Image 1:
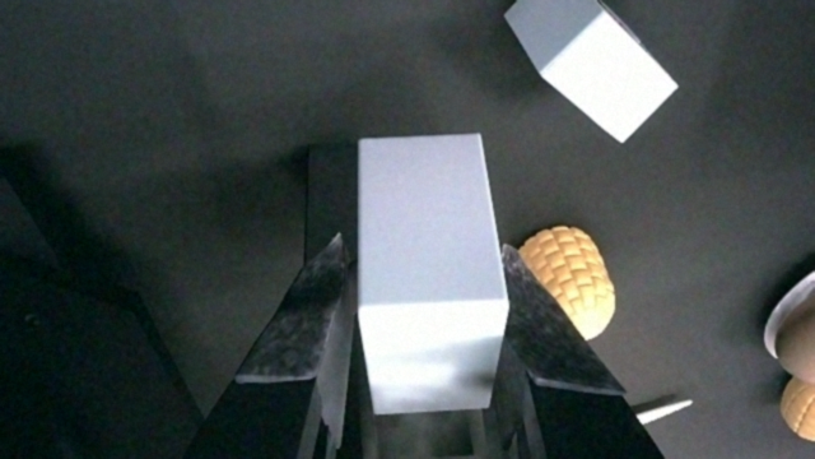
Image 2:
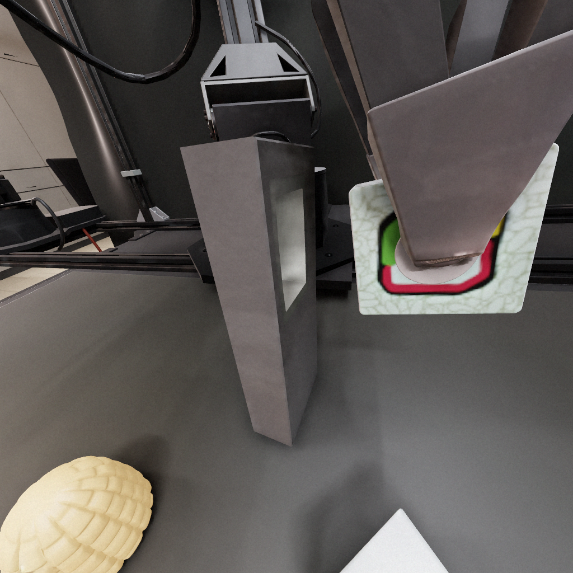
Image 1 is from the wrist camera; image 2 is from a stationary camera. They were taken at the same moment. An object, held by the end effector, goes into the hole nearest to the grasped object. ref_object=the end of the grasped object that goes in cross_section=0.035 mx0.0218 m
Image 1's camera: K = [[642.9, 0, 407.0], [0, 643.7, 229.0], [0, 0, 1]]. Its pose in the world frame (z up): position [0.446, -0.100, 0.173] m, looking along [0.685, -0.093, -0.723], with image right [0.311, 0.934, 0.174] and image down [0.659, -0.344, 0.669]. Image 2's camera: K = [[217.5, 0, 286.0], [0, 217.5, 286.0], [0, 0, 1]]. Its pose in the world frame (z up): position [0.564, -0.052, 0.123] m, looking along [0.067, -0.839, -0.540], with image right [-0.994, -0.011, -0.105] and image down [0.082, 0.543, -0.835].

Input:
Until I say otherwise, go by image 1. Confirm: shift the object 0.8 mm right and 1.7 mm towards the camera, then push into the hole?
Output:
No. That move goes the wrong way. Swing the object's back end 3 deg right and 10 deg away from the camera, pivoting on its leading end. Turn it 3 deg counterclockwise, as seen from its back end. Move the object 0.8 mm right and 1.7 mm away from the camera. Then push it straight in.

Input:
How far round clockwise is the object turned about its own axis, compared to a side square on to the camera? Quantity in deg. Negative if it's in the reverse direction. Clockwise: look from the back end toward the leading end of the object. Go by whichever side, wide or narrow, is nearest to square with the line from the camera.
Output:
-4

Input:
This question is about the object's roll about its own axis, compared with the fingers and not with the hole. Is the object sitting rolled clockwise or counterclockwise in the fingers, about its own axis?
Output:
counterclockwise

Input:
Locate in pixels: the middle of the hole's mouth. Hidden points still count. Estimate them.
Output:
(423, 380)

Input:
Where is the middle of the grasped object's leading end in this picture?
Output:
(425, 329)

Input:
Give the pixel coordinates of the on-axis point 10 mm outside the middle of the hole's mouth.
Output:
(426, 353)

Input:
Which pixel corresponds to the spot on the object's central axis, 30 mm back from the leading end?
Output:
(425, 235)

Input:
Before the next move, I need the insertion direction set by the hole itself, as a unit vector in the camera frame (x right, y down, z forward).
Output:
[-0.05, 0.74, 0.67]

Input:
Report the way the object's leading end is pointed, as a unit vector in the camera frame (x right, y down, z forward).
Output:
[0.02, 0.62, 0.79]

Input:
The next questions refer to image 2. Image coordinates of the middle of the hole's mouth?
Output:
(294, 250)

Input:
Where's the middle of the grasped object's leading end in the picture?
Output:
(355, 248)

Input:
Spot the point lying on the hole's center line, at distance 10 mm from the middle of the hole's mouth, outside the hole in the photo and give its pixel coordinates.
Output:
(323, 252)

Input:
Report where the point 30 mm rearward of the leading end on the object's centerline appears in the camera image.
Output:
(478, 233)

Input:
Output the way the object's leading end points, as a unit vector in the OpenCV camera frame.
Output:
[-0.93, 0.06, 0.37]

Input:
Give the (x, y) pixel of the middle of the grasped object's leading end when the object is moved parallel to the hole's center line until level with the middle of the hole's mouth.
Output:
(295, 244)

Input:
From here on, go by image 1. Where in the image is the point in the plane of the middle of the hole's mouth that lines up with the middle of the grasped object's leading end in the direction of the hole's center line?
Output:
(419, 387)

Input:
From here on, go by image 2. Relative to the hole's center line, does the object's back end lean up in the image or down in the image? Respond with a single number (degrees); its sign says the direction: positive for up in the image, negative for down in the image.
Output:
10
